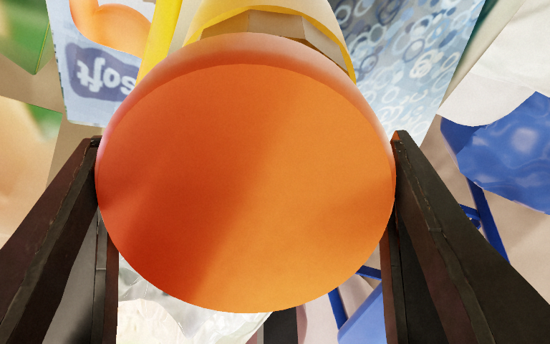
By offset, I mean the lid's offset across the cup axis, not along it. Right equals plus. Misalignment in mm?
-4.2 mm
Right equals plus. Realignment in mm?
4.2 mm
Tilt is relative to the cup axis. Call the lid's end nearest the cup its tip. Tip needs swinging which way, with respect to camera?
Toward the camera.
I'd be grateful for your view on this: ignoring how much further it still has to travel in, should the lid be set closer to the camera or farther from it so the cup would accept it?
farther
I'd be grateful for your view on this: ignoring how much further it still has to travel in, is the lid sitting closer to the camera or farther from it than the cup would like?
closer
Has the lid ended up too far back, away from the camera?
No
